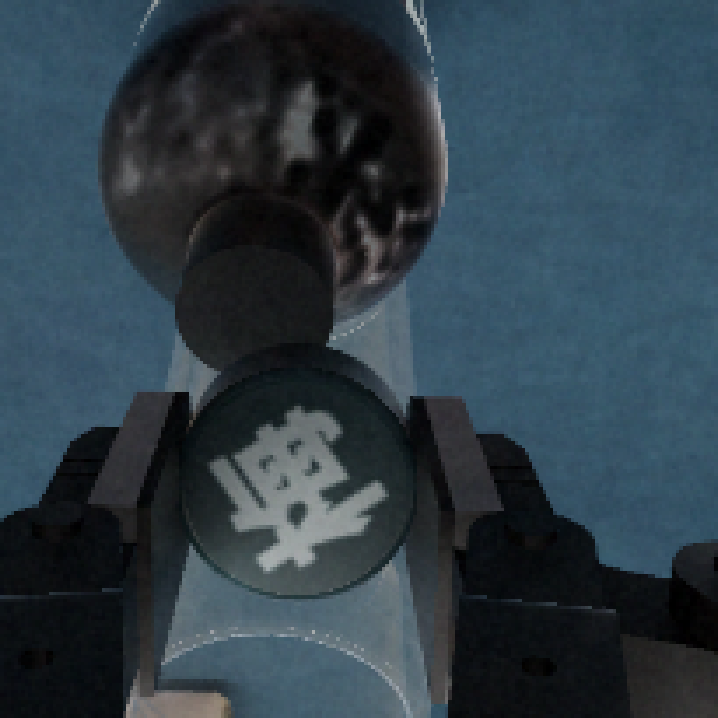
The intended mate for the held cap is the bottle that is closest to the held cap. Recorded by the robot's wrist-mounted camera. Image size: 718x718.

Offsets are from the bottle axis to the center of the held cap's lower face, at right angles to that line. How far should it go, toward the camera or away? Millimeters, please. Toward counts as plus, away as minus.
+3.3 mm
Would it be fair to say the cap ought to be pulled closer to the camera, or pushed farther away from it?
pulled
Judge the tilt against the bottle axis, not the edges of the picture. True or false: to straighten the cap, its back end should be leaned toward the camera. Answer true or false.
false
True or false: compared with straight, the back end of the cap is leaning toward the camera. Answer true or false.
true
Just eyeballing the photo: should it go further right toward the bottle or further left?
It should go further left.
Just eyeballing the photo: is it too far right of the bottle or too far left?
It's too far right.
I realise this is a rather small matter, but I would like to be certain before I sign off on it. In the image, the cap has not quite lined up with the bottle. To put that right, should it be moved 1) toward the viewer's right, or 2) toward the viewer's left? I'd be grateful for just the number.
2
